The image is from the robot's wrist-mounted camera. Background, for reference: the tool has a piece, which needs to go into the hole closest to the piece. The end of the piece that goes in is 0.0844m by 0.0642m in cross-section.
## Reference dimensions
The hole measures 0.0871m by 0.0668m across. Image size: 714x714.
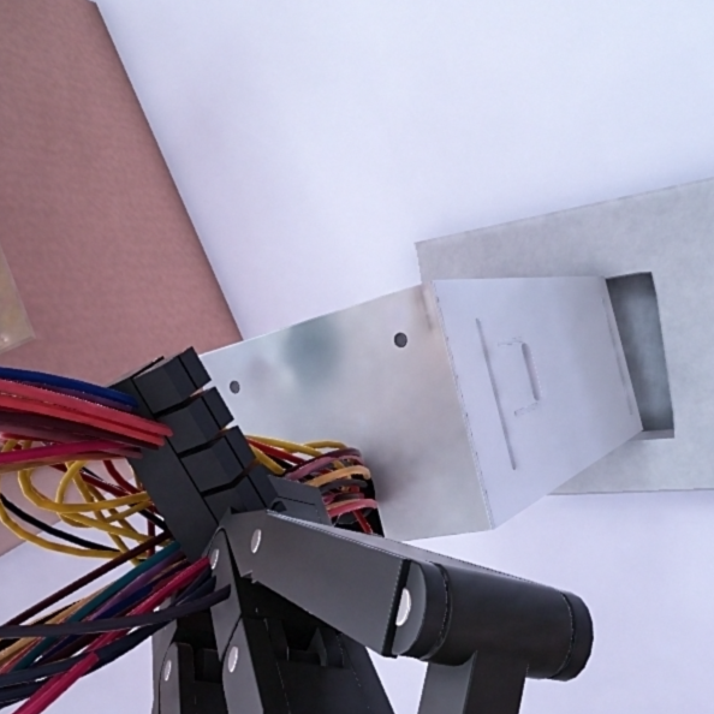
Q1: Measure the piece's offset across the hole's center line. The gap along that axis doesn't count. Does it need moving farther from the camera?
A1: No.
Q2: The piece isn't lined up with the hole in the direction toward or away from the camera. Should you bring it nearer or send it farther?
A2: Nearer
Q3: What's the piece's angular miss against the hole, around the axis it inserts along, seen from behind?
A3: 6 degrees counterclockwise
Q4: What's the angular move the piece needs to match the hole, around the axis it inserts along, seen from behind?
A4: 6 degrees clockwise
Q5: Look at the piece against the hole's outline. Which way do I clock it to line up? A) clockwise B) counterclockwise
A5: A
